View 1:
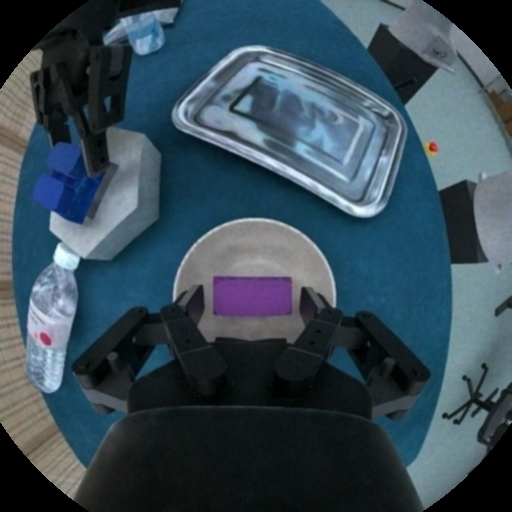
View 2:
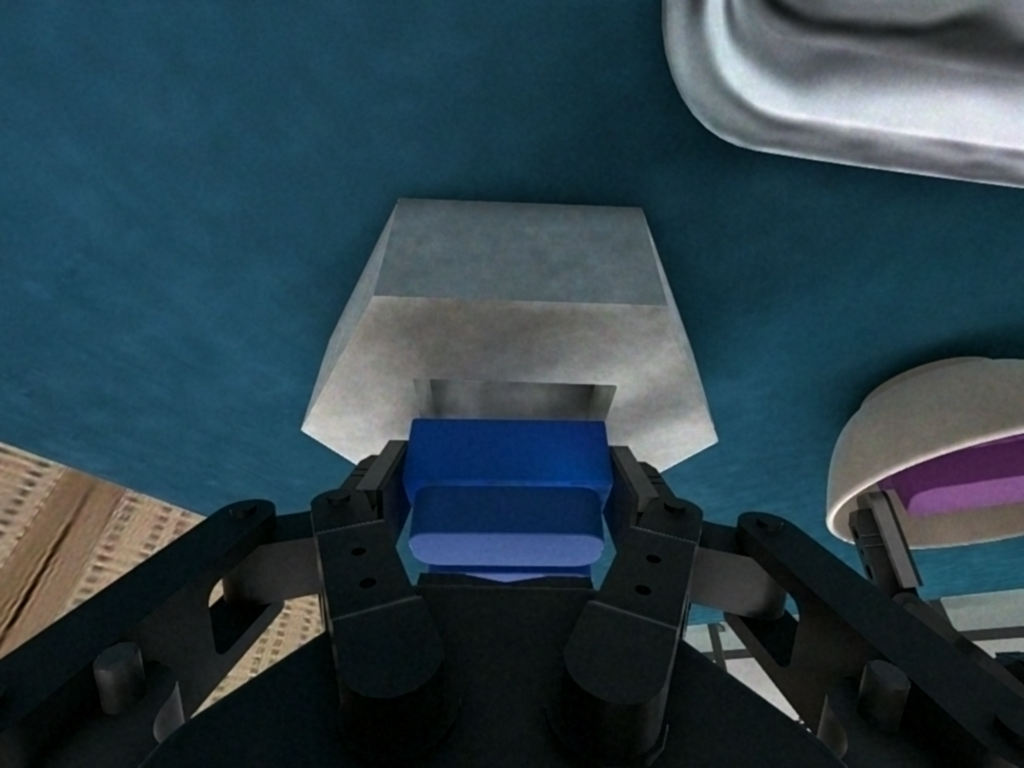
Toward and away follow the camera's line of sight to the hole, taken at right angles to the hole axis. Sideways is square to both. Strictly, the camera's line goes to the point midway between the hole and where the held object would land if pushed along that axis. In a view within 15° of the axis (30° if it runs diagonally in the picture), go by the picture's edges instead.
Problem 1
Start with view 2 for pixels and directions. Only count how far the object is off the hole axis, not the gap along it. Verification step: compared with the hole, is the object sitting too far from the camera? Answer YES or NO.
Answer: YES
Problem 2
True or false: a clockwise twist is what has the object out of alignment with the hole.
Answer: False
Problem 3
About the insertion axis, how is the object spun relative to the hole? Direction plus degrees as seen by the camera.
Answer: CCW 2.1°
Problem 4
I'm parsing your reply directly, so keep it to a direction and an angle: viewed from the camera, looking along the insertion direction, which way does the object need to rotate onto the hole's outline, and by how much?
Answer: clockwise 2.1°
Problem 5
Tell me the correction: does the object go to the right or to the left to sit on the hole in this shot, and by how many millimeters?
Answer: To the right, 1.0 millimeters
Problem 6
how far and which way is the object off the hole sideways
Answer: 1.0 mm left
